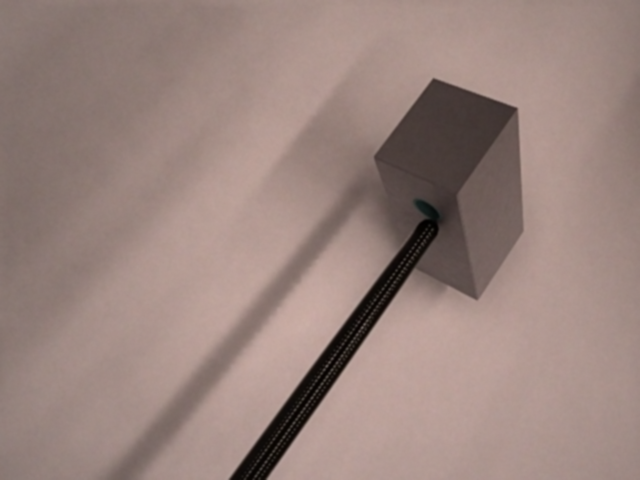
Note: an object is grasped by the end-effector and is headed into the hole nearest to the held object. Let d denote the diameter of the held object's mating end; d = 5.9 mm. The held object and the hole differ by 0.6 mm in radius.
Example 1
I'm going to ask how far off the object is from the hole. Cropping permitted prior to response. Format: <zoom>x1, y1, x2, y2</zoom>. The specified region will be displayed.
<zoom>360, 200, 490, 330</zoom>
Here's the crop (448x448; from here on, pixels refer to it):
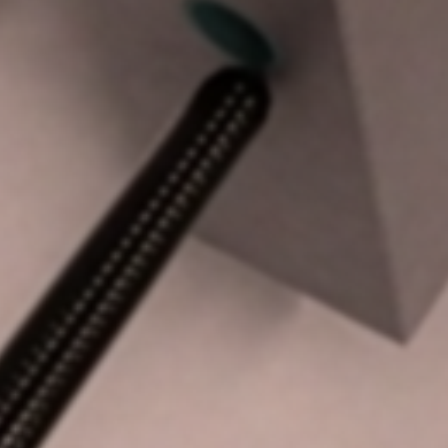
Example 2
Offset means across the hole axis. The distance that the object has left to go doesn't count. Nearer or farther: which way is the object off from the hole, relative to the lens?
Farther
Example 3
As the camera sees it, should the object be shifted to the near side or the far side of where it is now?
the near side
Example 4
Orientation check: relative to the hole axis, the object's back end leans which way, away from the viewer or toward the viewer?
toward
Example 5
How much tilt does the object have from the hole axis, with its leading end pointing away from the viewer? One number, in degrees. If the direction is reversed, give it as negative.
4
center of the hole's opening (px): x=232, y=33
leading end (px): x=253, y=74
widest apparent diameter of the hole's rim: 98 px
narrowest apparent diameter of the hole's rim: 37 px
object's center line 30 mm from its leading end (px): x=27, y=390
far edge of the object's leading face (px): x=245, y=86
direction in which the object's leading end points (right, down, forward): [0.58, -0.74, 0.33]
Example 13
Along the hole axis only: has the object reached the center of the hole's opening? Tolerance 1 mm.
yes
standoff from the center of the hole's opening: 0.1 mm
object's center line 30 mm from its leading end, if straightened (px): x=25, y=398
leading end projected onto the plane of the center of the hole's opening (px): x=254, y=74
